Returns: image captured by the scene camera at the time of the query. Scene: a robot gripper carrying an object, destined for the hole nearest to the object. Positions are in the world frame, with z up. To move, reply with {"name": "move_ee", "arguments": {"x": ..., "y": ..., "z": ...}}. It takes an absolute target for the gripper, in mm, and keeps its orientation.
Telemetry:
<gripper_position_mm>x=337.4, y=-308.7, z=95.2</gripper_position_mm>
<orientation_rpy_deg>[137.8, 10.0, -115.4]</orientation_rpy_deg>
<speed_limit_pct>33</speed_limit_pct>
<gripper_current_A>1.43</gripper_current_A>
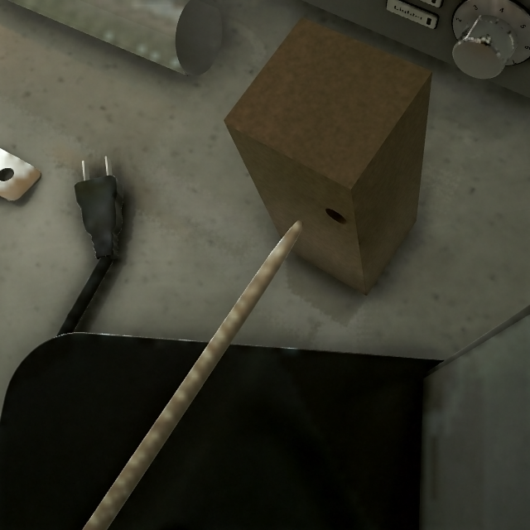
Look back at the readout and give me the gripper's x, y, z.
x=337.4, y=-308.7, z=95.2

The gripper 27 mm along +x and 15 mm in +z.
{"name": "move_ee", "arguments": {"x": 364.4, "y": -308.7, "z": 110.2}}
